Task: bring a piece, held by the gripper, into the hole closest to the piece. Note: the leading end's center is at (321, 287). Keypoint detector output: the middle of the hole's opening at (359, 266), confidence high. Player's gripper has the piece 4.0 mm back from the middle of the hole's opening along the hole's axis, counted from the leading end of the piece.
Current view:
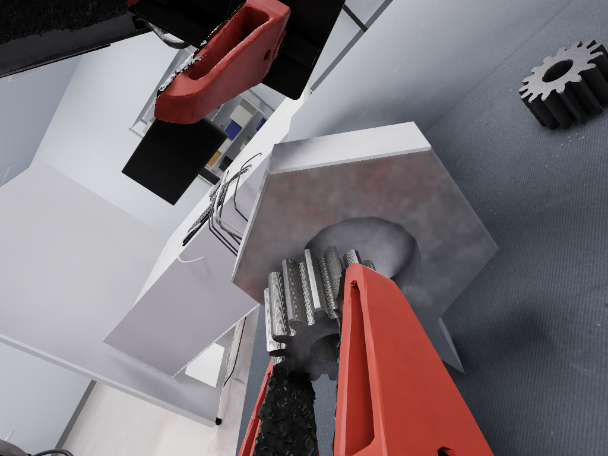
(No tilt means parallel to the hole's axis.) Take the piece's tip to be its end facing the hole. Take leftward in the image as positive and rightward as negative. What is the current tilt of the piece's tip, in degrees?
7°

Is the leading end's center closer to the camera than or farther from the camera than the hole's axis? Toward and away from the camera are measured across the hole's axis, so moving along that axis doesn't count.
farther

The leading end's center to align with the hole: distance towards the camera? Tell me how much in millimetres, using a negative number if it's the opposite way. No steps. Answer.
4.7

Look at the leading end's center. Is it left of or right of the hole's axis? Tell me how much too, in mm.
14.9 mm left

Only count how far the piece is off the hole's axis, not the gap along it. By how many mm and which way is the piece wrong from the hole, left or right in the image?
14.9 mm left

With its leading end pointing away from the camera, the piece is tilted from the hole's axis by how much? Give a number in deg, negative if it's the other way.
-6

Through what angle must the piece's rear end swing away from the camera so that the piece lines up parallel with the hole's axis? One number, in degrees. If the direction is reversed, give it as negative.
-6

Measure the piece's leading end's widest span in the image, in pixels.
113

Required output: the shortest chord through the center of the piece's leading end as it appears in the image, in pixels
75

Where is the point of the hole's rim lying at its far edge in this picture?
(362, 308)

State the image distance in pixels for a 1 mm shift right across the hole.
2.7

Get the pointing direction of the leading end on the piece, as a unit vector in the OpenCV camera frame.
[-0.12, -0.63, 0.77]

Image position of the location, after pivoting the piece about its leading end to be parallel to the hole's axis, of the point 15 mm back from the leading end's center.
(322, 318)

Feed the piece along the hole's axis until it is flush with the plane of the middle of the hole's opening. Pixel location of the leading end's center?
(321, 279)

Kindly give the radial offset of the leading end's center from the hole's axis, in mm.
15.6
